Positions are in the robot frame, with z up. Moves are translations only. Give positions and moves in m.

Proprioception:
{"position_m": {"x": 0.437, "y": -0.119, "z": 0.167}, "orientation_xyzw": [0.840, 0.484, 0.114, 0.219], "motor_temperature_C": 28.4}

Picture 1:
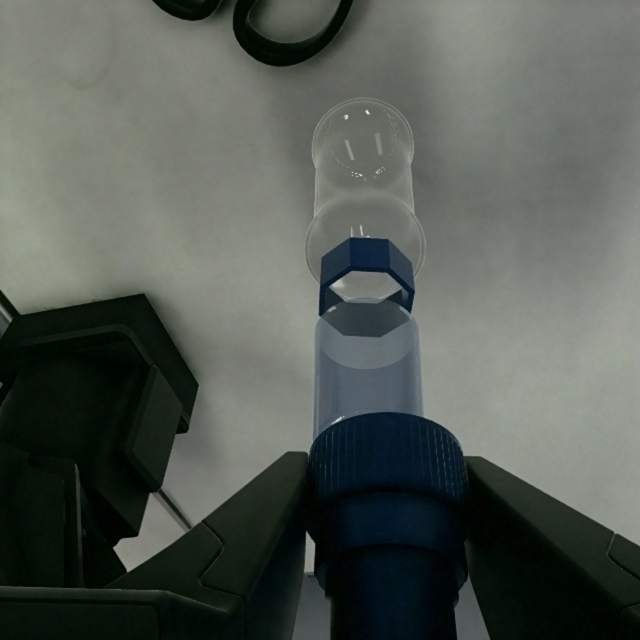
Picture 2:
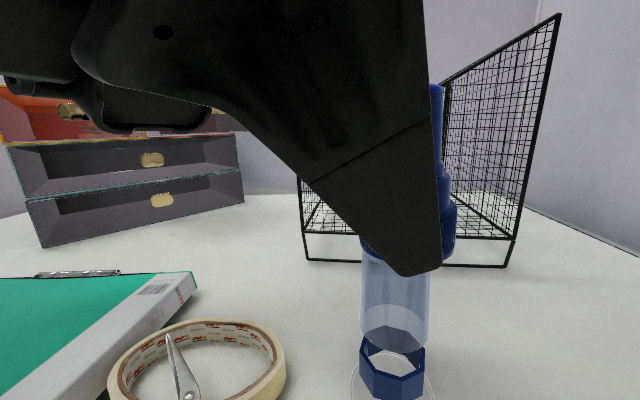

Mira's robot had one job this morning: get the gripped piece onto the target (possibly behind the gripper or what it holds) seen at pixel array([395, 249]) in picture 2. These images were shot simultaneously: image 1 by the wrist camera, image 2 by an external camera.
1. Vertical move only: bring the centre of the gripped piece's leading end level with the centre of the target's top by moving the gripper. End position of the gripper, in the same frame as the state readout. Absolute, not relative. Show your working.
Now at {"x": 0.437, "y": -0.119, "z": 0.167}
Move by {"x": 0.000, "y": 0.000, "z": -0.001}
x: 0.437 + 0.000 = 0.437
y: -0.119 + 0.000 = -0.119
z: 0.167 - 0.001 = 0.166
So: {"x": 0.437, "y": -0.119, "z": 0.166}
